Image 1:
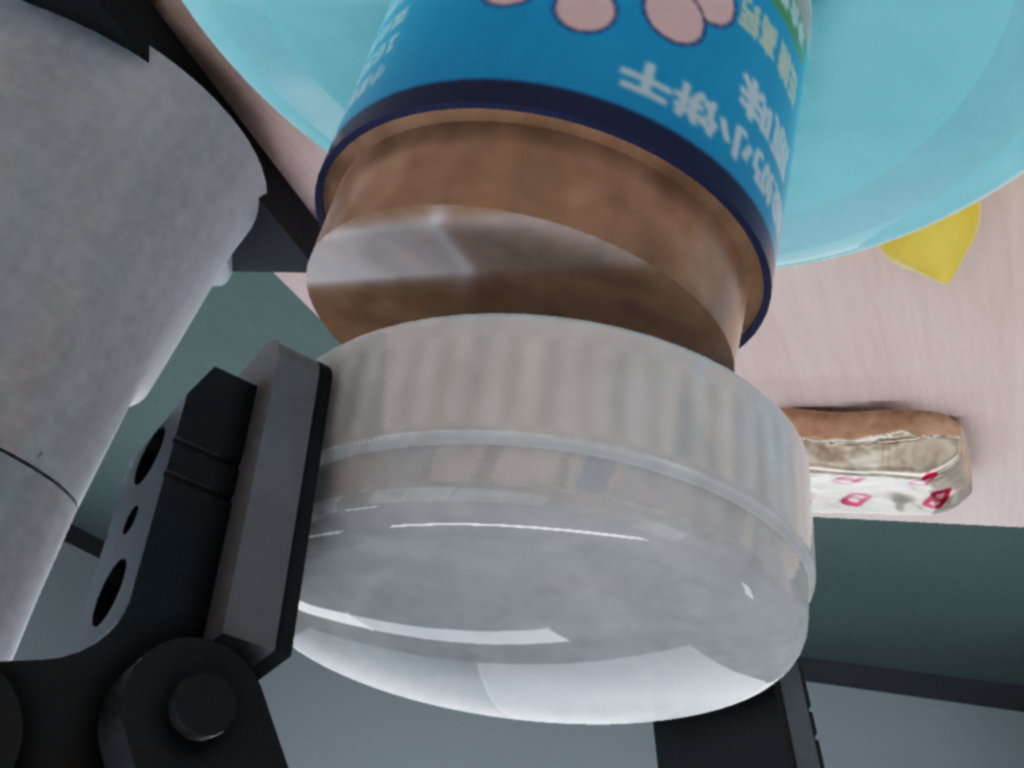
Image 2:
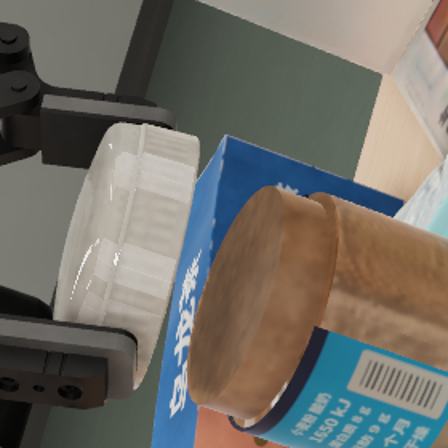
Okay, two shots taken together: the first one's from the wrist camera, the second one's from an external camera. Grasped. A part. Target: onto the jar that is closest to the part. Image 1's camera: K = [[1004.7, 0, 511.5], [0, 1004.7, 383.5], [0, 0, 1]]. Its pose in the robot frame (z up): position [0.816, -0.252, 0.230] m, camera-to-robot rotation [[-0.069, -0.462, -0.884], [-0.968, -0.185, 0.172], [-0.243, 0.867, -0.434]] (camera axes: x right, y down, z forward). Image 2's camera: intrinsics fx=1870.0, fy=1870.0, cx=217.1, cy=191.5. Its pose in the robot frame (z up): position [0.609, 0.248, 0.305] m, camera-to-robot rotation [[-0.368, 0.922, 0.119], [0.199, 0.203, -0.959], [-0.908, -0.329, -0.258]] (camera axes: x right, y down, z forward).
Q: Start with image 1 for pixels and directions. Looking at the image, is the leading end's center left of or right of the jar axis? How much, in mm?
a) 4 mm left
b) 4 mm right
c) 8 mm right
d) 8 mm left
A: c
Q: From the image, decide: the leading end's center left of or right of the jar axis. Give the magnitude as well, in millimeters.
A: right, 8 mm
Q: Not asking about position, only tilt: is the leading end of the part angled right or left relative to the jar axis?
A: left
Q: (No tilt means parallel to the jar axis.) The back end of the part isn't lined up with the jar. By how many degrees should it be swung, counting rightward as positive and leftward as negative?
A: -7°
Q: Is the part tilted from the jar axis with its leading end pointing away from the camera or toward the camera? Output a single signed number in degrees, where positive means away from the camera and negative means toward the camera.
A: 8
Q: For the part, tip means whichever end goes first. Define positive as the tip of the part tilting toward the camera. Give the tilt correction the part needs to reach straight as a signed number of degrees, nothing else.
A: 8
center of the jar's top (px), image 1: x=515, y=343
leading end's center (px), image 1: x=537, y=473
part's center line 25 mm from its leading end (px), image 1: x=517, y=654
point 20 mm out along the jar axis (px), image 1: x=479, y=469
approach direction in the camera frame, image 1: [0.24, -0.87, 0.43]
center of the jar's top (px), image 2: x=233, y=294
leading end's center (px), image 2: x=166, y=263
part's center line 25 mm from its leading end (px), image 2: x=76, y=240
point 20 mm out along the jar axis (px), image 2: x=165, y=270
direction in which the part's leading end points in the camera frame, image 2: [0.96, 0.24, 0.11]
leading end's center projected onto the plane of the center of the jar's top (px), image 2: x=228, y=284
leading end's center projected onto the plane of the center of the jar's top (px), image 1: x=568, y=355
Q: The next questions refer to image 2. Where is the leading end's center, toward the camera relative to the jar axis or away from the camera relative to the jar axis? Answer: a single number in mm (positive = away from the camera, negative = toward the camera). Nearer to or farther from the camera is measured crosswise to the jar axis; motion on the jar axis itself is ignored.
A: 8
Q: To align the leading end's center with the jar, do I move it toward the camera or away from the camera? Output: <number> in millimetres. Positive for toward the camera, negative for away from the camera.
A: 8
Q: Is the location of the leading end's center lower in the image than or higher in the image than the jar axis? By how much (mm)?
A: higher, 2 mm
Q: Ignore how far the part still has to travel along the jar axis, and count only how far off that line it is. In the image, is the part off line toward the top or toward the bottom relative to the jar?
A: Toward the top
